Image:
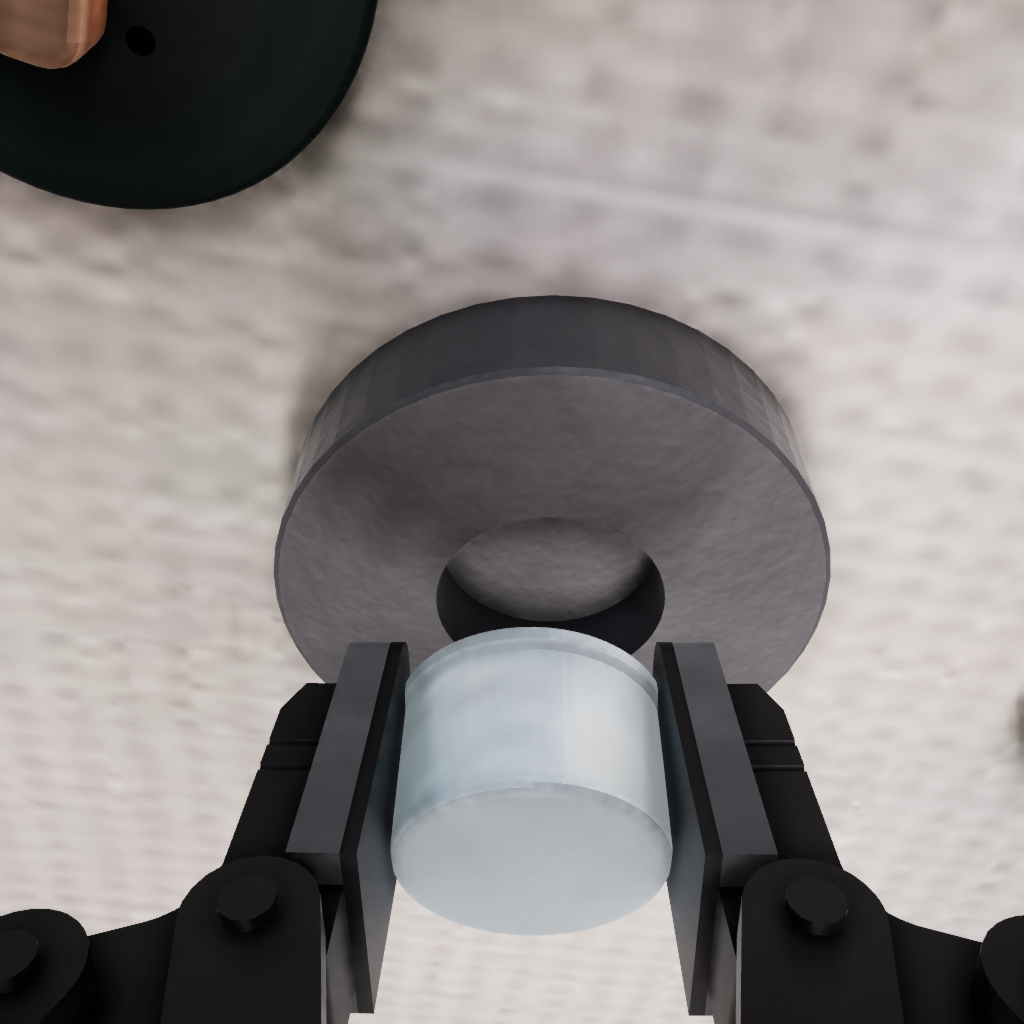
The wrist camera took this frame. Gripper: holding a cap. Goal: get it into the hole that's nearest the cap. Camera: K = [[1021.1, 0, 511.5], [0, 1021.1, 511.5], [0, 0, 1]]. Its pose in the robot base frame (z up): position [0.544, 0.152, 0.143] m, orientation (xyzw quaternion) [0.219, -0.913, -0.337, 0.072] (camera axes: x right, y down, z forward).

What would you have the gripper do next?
Move the cap 2.8 mm right and 7.5 mm farther from the camera. Then guide it straight in.

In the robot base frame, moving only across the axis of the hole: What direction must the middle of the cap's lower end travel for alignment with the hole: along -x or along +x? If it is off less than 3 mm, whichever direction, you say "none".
-x

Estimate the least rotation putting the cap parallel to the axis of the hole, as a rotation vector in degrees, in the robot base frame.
[0, 0, 0]

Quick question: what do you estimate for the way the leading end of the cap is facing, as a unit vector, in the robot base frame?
[0.00, -0.01, -1.00]

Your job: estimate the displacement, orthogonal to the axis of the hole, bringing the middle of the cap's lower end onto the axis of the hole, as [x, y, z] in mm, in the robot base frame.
[-5.9, 5.3, 0.0]
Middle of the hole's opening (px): (550, 603)
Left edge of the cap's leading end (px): (398, 716)
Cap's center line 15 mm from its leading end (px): (531, 819)
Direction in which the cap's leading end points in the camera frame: [0.02, -0.65, 0.76]
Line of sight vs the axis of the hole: 45°
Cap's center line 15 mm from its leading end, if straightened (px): (531, 818)
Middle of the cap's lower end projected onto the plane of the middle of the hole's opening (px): (531, 568)
